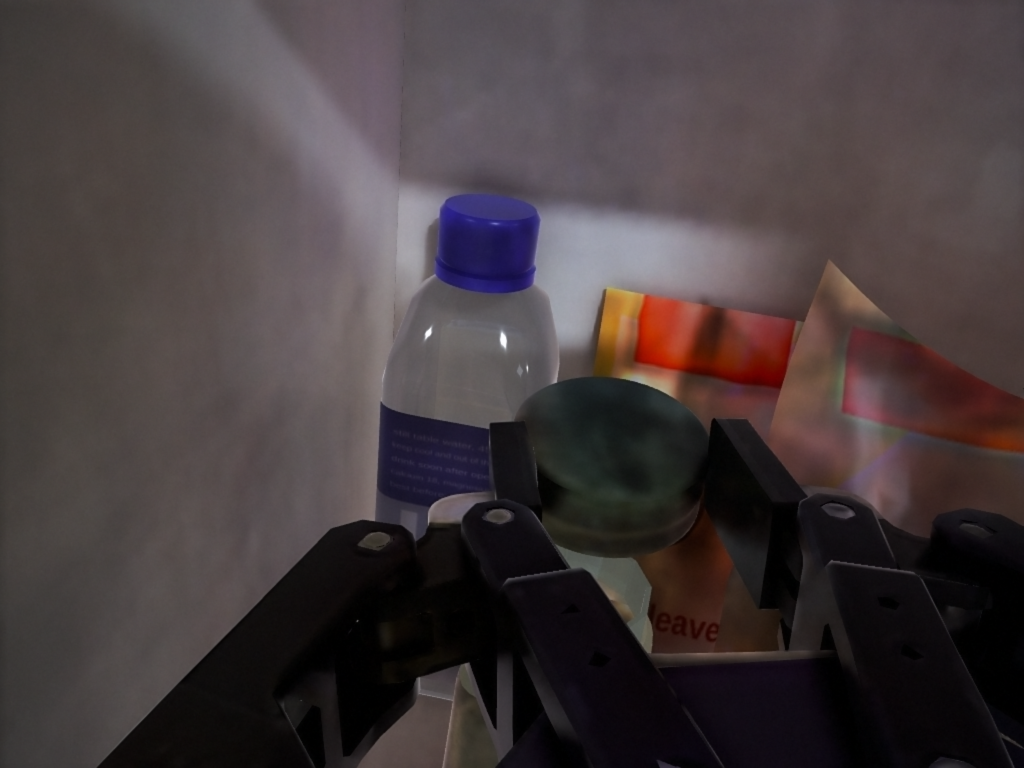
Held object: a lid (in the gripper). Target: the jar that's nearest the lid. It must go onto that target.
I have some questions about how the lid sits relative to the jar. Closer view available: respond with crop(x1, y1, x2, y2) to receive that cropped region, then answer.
crop(410, 330, 780, 700)
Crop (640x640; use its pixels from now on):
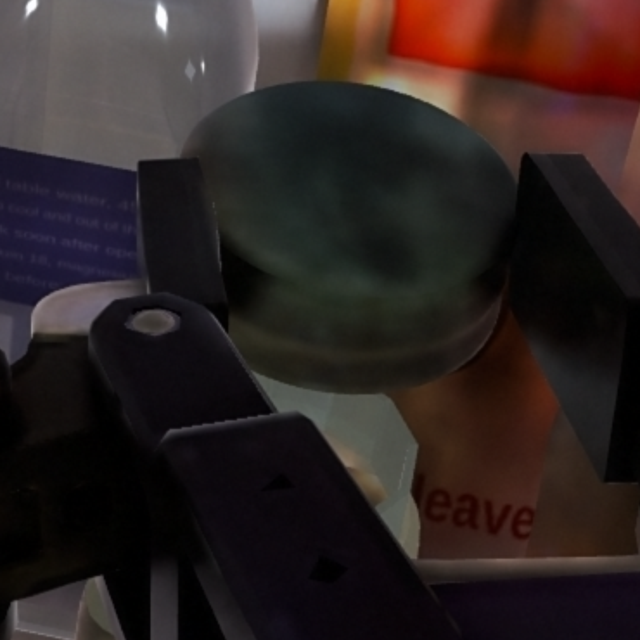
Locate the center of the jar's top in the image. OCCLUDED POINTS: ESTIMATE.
(284, 434)
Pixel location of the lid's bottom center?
(331, 269)
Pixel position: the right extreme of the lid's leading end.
(503, 302)
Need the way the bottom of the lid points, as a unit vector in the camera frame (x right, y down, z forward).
[-0.07, 0.83, 0.56]
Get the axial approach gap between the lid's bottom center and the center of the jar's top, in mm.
32 mm
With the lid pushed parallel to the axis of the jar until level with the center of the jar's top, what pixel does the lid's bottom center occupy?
(297, 453)
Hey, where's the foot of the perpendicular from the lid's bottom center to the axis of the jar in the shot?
(316, 252)
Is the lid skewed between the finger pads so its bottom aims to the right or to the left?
left
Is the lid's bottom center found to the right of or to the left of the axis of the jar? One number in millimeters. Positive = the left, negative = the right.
-2
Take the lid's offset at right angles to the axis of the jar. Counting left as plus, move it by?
2 mm
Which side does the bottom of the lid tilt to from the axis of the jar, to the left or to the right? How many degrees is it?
0°
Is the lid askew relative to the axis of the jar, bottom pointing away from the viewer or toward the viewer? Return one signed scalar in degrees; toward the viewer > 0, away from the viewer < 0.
-7
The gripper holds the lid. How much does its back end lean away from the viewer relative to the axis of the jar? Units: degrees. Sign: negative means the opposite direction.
-7
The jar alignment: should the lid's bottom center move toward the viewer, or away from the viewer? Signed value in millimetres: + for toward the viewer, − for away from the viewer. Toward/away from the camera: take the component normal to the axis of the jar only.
-3
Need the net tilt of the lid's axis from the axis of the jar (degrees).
7°
